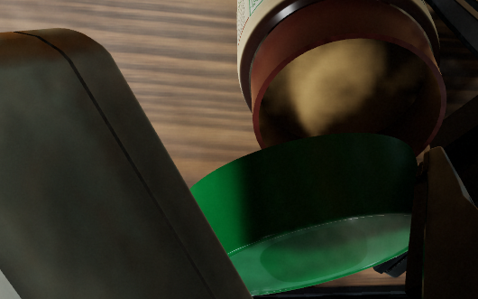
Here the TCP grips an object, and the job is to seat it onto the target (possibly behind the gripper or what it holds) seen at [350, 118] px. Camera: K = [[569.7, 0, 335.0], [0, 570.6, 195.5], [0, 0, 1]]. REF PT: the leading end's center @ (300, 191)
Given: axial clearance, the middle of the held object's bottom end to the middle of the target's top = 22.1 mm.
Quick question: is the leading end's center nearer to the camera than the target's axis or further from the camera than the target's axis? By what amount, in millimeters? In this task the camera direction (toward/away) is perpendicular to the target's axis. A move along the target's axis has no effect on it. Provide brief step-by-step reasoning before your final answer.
Leading end at (300, 191), target at (350, 118)
Gap along the axis ≈ 22.1 mm
Pushed straight on, it lands at (294, 138)
Its miss has a component of 10.5 px further from the camera
Scale that way ≈ 2.45 px/mm
Offset = 10.5 / 2.45 = 4.3 mm
So: Further, 4.3 mm

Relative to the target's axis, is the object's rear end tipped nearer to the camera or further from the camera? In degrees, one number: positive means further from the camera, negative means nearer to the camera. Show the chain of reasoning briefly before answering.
If it were straight, the object would be seen about 48° from end-on
It's seen about 69° from end-on
Its rear end leans 69 - 48 = 21° further from the camera, so its leading end points nearer to the camera
So: 21

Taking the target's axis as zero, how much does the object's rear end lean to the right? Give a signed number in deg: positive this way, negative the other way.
5

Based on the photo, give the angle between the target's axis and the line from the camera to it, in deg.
42°

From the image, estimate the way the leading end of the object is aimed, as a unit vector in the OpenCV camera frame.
[-0.25, -0.91, 0.33]

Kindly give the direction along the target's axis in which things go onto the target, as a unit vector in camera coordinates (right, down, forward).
[-0.13, -0.74, 0.66]
